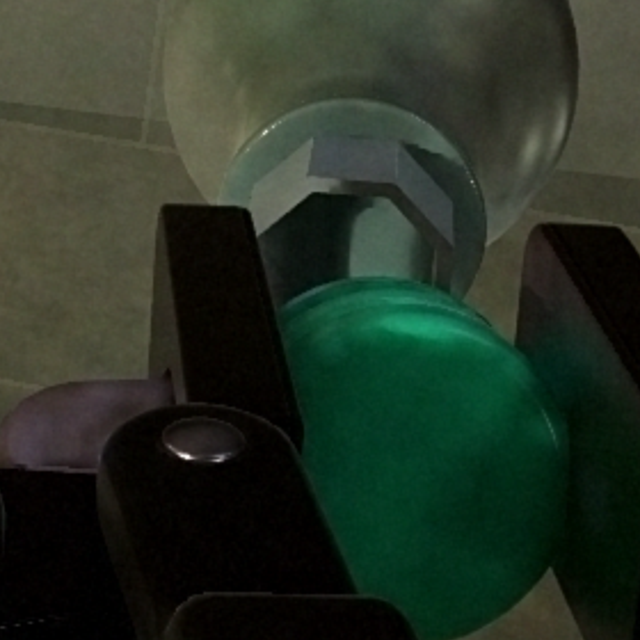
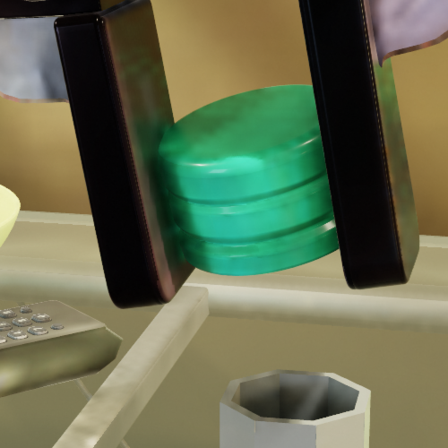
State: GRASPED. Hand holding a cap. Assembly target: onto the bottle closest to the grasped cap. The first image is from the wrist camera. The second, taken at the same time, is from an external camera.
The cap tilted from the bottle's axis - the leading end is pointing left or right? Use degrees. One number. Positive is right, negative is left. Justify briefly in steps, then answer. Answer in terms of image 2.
Leading end at (277, 230)
10 mm back along its center line: (259, 160)
If it were straight, that would be at (278, 154)
The difference has a component of 18.4 px left
At about 7.84 px/mm, that's 18.4 / 7.84 = 2.3 mm
Its back end leans asin(2.3 / 10) = 13° that way, so its leading end points right
=> 13
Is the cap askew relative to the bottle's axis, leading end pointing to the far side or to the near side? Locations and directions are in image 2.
Far side
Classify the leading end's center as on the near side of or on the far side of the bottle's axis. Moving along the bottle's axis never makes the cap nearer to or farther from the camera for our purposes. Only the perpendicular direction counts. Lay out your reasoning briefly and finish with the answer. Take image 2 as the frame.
Image 2: leading end at (277, 230), bottle at (296, 395)
Image 1: leading end at (370, 430), bottle at (343, 280)
Let g be the gap along the axis, d the offset away from image 2's camera, and s the offset to the right in image 2
s ≈ -2.7 mm
In image 2 it looks 21.5 mm out along the axis: 0.93 g + 0.37 d = 21.5
In image 1 it looks 11.6 mm out along the axis: 0.37 g + 0.91 d + 0.17 s = 11.6
Solving: g = 21.3 mm, d = 4.6 mm
=> Far side
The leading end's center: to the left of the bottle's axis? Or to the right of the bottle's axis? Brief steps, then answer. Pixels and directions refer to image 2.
Leading end at (277, 230), bottle at (296, 395)
Gap along the axis ≈ 21.2 mm
Pushed straight on, it lands at (275, 382)
Its miss has a component of 20.7 px left
Scale that way ≈ 7.56 px/mm
Offset = 20.7 / 7.56 = 2.7 mm
=> Left
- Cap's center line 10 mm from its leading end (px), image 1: (396, 465)
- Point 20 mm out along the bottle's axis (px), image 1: (332, 372)
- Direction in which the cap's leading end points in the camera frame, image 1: [-0.07, -0.08, 0.99]
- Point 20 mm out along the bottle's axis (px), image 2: (298, 249)
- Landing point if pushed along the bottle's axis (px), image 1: (378, 326)
